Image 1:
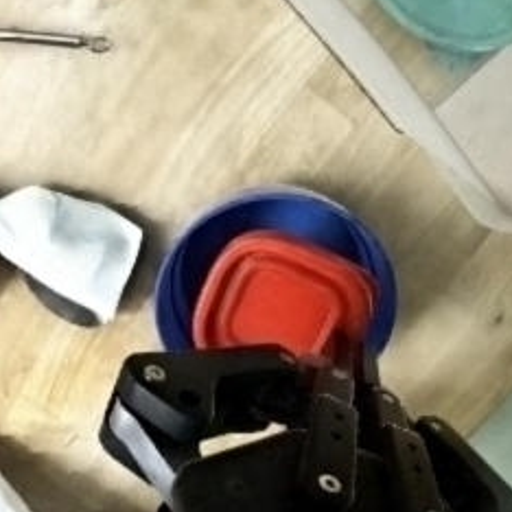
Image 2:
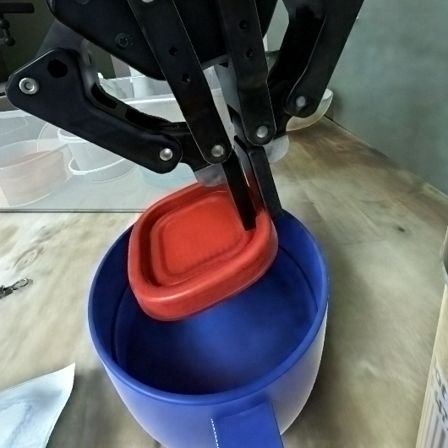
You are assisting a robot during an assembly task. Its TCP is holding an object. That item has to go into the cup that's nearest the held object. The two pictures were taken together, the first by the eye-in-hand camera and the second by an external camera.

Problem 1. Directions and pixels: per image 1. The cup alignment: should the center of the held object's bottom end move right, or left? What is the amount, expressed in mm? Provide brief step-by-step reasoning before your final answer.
Leading end at [286, 314], cup at [277, 315]
Gap along the axis ≈ 7.6 mm
Pushed straight in, it lands at [284, 306]
Its miss has a component of 8.5 px right
Scale that way ≈ 2.33 px/mm
Offset = 8.5 / 2.33 = 3.6 mm
=> left, 3.6 mm

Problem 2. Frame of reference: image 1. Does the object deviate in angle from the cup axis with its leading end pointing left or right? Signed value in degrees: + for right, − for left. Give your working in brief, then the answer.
Leading end at [286, 314]
10 mm back along its center line: [283, 324]
If it were straight, that would be at [288, 325]
The difference has a component of 4.6 px left
At about 2.54 px/mm, that's 4.6 / 2.54 = 1.8 mm
Its back end leans asin(1.8 / 10) = 10° that way, so its leading end points right
=> 10

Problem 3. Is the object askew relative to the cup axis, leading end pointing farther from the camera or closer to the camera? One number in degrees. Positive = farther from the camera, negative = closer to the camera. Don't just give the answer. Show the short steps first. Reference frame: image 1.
Leading end at [286, 314]
10 mm back along its center line: [283, 324]
If it were straight, that would be at [288, 325]
The difference has a component of 2.2 px closer to the camera
At about 2.23 px/mm, that's 2.2 / 2.23 = 1.0 mm
Its back end leans asin(1.0 / 10) = 6° that way, so its leading end points farther from the camera
=> 6

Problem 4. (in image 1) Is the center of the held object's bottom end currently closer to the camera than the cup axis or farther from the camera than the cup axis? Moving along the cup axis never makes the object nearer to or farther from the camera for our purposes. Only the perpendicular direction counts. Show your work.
Image 1: leading end at [286, 314], cup at [277, 315]
Image 2: leading end at [203, 235], cup at [205, 255]
Let g be the gap along the axis, d the offset away from image 1's camera, and s the offset to the right in image 1
s ≈ 3.6 mm
In image 1 it looks 0.0 mm out along the axis: 0.45 g + 0.89 d - 0.02 s = 0.0
In image 2 it looks 9.0 mm out along the axis: 0.72 g - 0.55 d + 0.43 s = 9.0
Solving: g = 7.5 mm, d = -3.7 mm
=> closer
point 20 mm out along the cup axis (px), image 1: [280, 338]
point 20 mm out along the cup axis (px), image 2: [199, 220]
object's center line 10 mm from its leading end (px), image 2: [196, 219]
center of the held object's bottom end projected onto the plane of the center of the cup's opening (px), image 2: [205, 247]
